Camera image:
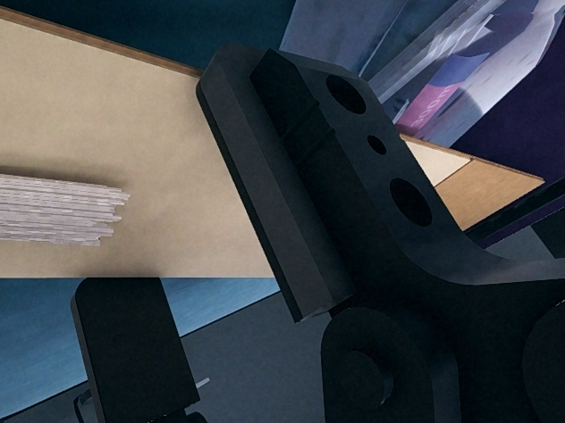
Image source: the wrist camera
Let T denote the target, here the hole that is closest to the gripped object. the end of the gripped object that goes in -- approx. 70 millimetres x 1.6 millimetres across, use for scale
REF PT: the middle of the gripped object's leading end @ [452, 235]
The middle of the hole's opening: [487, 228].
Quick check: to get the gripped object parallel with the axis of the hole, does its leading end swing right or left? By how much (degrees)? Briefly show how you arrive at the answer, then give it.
Leading end at [452, 235]
50 mm back along its center line: [358, 224]
If it were straight, that would be at [404, 254]
The difference has a component of 51.0 px left
At about 3.47 px/mm, that's 51.0 / 3.47 = 14.7 mm
Its rear end leans asin(14.7 / 50) = 17° that way, so its leading end points right
So: left, 17 degrees
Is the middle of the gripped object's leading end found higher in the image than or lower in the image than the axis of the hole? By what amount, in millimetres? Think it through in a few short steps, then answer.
Leading end at [452, 235], hole at [487, 228]
Gap along the axis ≈ 10.3 mm
Pushed straight in, it lands at [459, 232]
Its miss has a component of 5.9 px down in the image
Scale that way ≈ 2.68 px/mm
Offset = 5.9 / 2.68 = 2.2 mm
So: lower, 2.2 mm
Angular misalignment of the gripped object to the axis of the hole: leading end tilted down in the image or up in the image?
down
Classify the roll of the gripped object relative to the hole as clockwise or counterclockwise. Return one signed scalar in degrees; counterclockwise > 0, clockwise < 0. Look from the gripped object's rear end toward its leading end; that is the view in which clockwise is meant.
-1
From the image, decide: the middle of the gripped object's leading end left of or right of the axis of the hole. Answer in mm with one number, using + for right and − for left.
-9.7
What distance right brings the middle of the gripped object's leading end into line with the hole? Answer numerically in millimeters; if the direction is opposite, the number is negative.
9.7
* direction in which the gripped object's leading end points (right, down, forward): [0.79, 0.10, 0.61]
